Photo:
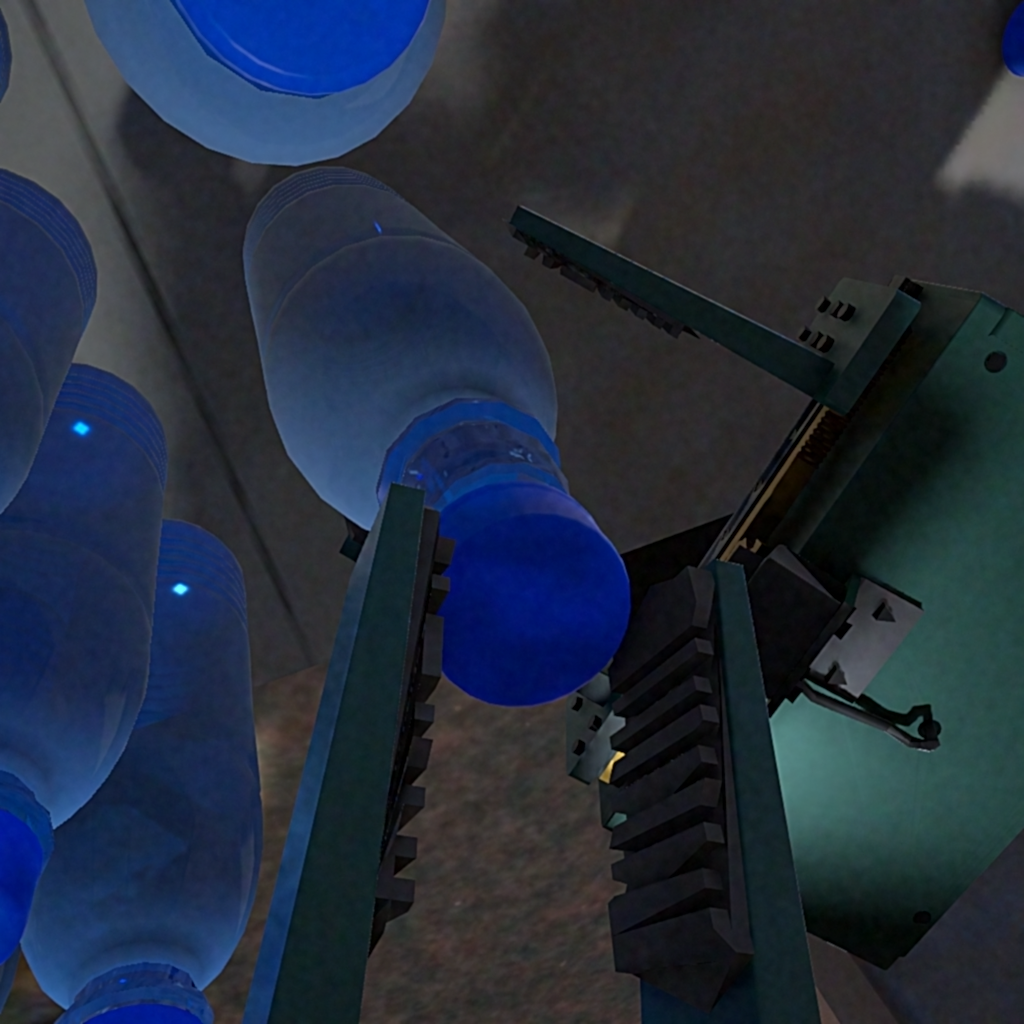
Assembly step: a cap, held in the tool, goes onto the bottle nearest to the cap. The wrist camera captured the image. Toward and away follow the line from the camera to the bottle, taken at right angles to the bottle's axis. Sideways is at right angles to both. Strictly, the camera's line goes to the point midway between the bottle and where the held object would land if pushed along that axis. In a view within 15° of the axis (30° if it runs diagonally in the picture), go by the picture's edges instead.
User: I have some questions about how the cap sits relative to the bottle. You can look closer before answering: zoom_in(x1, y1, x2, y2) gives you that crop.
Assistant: zoom_in(280, 360, 660, 740)
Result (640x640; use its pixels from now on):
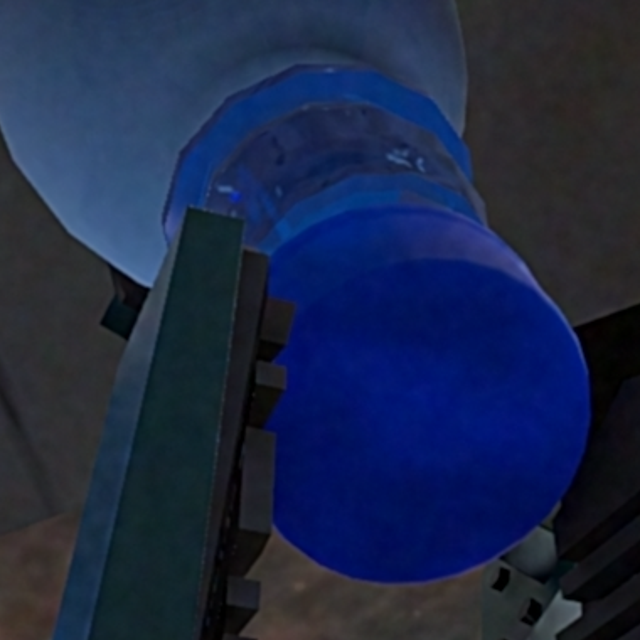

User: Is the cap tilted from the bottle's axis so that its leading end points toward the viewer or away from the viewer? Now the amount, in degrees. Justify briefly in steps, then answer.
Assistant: Leading end at [385, 363]
10 mm back along its center line: [415, 415]
If it were straight, that would be at [422, 428]
The difference has a component of 13.6 px toward the viewer
At about 9.74 px/mm, that's 13.6 / 9.74 = 1.4 mm
Its back end leans asin(1.4 / 10) = 8° that way, so its leading end points away from the viewer
So: 8° away

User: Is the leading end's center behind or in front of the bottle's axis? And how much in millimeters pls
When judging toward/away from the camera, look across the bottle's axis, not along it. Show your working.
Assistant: Leading end at [385, 363], bottle at [371, 296]
Gap along the axis ≈ 6.9 mm
Pushed straight on, it lands at [362, 323]
Its miss has a component of 19.2 px away from the viewer
Scale that way ≈ 9.22 px/mm
Offset = 19.2 / 9.22 = 2.1 mm
So: 2.1 mm behind

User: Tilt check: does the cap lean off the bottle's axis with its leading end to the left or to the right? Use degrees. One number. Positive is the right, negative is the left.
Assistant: 0
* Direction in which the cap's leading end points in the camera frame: [-0.24, -0.35, 0.91]
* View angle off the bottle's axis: 34°
